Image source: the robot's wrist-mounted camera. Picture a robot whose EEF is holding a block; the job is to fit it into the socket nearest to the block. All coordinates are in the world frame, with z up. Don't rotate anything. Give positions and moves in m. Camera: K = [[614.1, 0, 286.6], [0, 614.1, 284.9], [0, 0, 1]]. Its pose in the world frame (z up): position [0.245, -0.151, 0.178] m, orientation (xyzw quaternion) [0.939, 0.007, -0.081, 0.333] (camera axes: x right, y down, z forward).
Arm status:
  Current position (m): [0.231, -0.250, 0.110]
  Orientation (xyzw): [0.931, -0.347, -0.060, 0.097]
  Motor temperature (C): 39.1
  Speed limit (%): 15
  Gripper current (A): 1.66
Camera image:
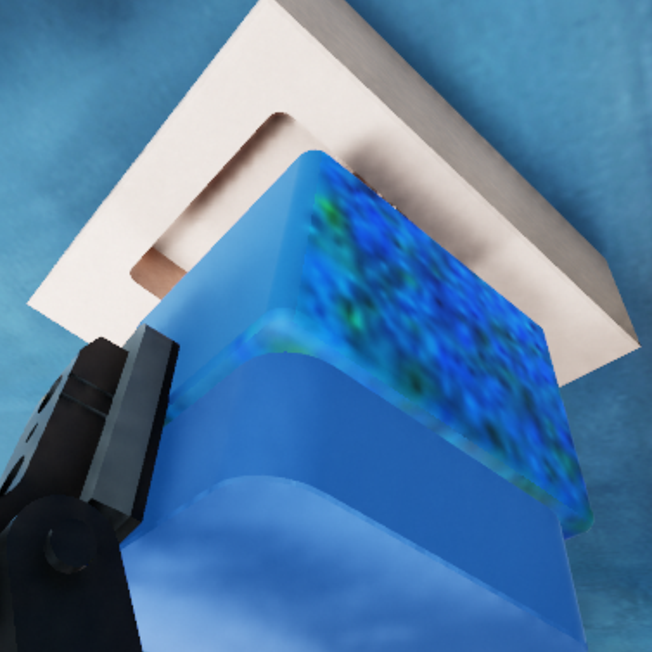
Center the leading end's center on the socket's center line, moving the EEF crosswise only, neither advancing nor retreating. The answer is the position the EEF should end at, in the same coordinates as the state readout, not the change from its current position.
[0.220, -0.255, 0.110]
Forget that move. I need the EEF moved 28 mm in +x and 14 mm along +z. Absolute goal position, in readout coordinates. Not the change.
[0.259, -0.250, 0.124]
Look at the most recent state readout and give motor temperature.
39.1 C
